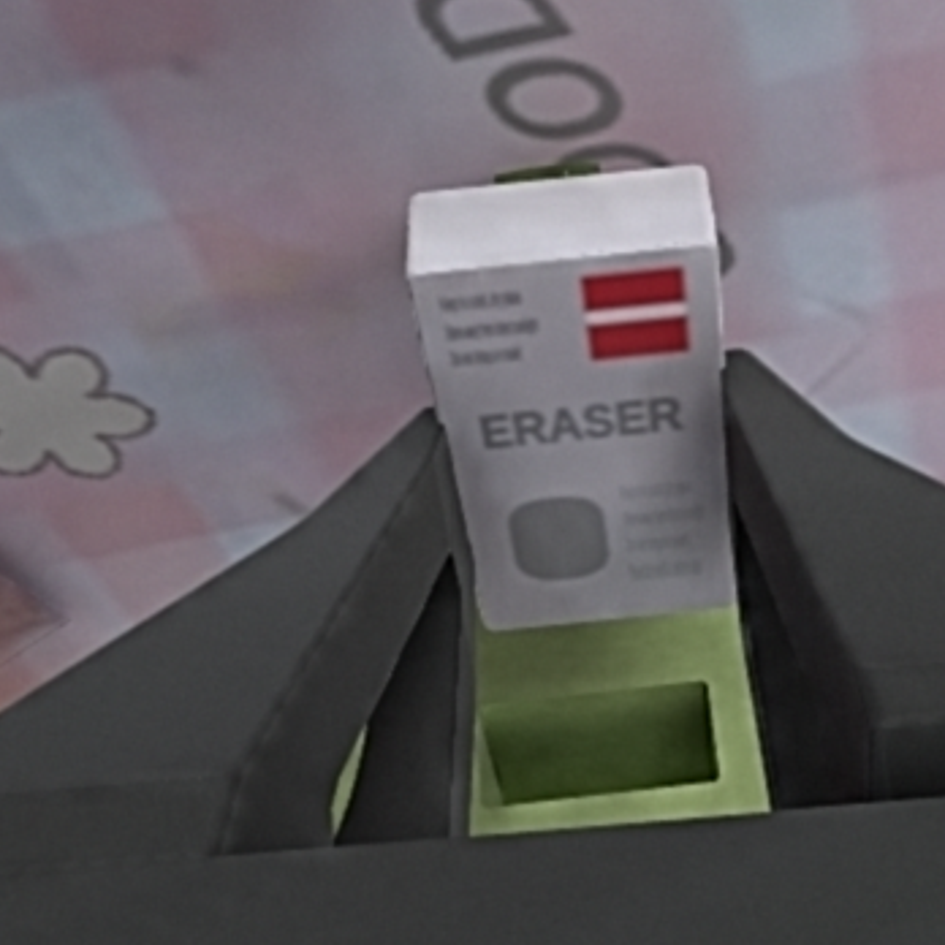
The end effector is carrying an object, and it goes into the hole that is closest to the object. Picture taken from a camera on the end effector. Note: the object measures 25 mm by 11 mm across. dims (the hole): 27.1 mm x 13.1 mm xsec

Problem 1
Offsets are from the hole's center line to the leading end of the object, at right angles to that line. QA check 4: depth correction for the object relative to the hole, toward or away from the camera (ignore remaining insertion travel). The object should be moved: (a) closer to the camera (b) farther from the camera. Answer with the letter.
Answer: a
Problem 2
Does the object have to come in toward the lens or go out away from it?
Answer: in
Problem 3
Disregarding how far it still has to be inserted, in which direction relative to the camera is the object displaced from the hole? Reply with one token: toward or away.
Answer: away
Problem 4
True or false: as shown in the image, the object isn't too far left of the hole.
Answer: True
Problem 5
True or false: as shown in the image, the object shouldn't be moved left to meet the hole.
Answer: False
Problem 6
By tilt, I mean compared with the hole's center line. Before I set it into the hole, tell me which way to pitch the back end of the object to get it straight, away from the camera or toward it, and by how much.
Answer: Toward the camera by 6.9°
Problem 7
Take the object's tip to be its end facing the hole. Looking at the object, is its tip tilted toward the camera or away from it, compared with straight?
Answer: toward
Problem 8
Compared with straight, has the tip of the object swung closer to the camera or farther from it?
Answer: closer
